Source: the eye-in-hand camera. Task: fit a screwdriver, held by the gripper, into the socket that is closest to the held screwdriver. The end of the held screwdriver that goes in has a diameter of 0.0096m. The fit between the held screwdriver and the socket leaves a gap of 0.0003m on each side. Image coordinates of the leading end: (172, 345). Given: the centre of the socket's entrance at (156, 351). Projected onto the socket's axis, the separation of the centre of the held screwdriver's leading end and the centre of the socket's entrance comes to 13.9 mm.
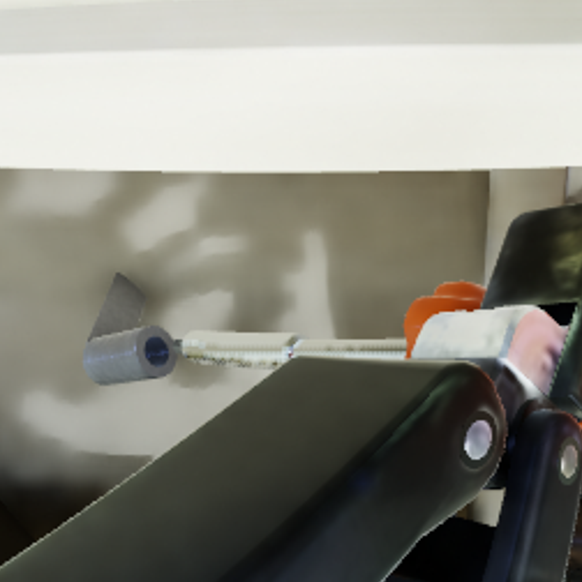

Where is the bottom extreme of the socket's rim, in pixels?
(160, 366)
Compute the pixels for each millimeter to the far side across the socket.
2.4
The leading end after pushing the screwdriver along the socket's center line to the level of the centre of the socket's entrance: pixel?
(146, 350)
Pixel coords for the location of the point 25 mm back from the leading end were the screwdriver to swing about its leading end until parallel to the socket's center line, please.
(226, 333)
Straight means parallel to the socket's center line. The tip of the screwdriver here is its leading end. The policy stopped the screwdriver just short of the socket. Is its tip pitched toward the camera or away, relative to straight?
Its tip is pitched away from the camera.
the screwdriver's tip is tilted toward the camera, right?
no
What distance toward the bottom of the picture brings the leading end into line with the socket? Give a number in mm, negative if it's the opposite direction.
1.0
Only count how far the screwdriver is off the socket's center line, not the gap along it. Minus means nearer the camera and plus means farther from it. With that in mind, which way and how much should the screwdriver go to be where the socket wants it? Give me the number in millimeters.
+4.0 mm
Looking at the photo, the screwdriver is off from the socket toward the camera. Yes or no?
Yes
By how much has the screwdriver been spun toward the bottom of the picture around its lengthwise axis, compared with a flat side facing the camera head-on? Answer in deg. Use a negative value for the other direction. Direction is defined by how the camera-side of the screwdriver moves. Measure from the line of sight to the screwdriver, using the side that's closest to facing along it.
10
